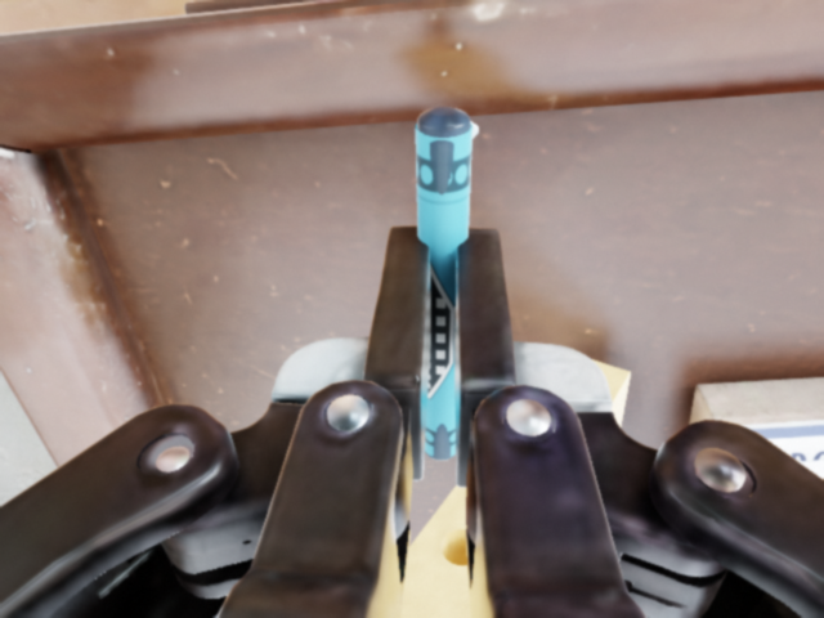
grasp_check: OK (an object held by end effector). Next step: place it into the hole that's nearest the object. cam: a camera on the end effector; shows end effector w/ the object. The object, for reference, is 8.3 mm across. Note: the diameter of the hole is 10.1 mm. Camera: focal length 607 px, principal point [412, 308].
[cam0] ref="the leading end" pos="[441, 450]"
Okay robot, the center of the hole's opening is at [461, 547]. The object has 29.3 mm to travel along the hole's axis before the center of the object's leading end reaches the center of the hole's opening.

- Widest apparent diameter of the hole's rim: 42 px
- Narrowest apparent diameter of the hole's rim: 36 px
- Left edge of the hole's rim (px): [440, 546]
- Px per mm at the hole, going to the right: 4.1
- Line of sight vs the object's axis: 38°
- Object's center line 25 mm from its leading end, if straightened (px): [438, 361]
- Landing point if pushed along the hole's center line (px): [443, 535]

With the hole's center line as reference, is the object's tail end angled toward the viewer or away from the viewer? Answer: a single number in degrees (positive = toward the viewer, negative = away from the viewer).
6

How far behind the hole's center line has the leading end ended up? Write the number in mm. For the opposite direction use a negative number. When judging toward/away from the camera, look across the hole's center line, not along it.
3.3

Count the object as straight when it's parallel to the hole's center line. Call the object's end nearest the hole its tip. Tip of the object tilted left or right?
Left

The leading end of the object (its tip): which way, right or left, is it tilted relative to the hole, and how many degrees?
Left, 2°
